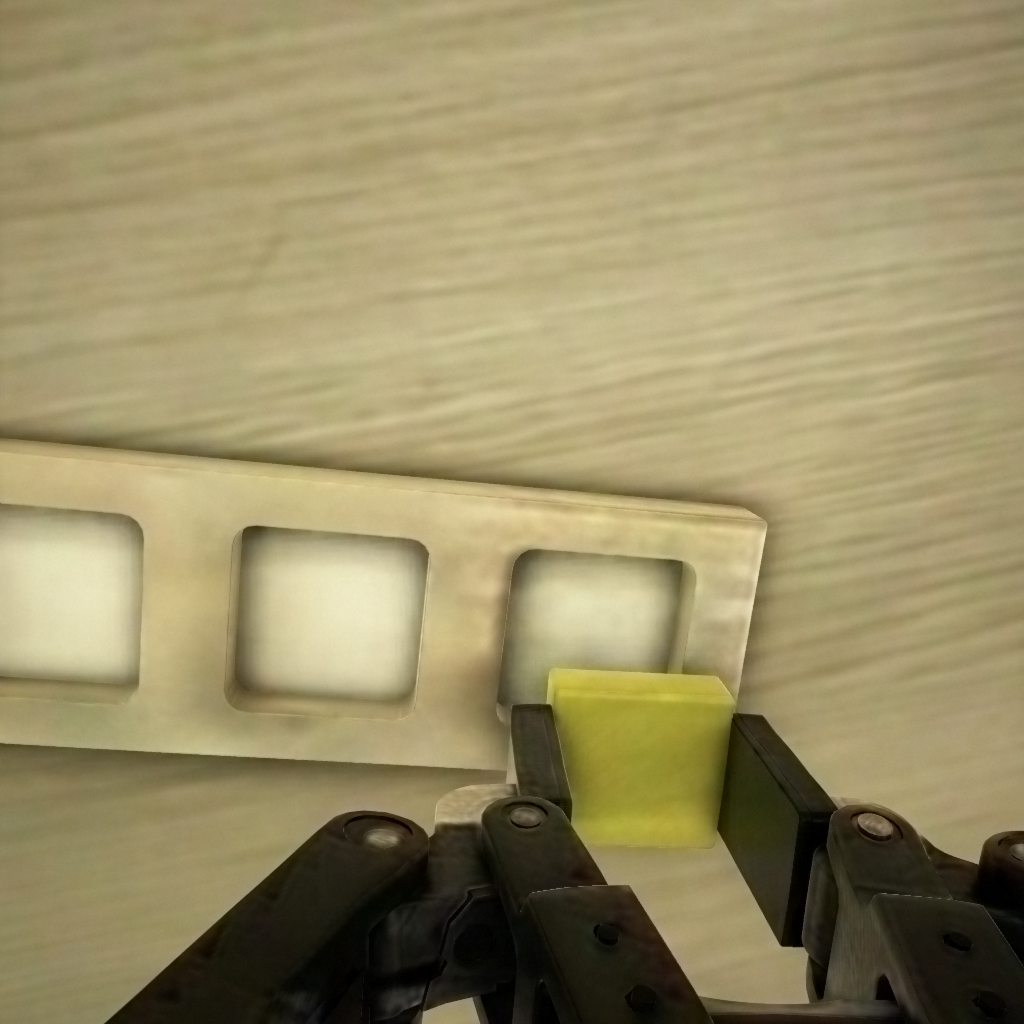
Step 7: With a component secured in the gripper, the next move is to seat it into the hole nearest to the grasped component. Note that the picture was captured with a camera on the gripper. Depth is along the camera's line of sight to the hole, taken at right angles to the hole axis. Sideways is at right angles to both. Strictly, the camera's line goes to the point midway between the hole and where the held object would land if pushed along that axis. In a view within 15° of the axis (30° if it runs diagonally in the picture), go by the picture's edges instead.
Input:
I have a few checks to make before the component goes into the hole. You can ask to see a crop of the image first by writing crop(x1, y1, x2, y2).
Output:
crop(420, 490, 920, 990)
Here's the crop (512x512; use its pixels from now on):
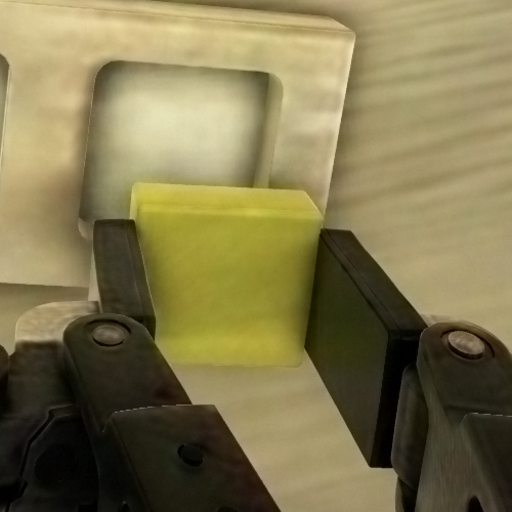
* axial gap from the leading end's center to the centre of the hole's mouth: 7.8 mm
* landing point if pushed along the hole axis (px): x=202, y=241
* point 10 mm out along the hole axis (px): x=190, y=179
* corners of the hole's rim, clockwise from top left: x=96, y=57, x=287, y=73, x=258, y=254, x=75, y=243
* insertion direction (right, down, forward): [-0.10, -0.21, 0.97]
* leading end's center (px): x=211, y=260

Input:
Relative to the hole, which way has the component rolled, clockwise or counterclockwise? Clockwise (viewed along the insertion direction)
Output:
counterclockwise

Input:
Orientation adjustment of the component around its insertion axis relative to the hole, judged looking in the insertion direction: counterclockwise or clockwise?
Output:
clockwise
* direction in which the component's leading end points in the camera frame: [-0.06, -0.21, 0.97]

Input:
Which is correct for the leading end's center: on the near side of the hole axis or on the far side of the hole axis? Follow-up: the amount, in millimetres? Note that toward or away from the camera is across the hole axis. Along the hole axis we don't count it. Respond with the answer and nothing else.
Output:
far side, 17.0 mm

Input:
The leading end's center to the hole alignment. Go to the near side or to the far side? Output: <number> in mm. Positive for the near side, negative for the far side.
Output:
+17.0
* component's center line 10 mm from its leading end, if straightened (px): x=224, y=287

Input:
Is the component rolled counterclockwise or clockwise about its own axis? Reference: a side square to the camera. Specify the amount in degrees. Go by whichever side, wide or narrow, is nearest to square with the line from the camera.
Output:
clockwise, 26°
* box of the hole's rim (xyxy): [75, 57, 287, 254]
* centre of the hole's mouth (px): x=180, y=159
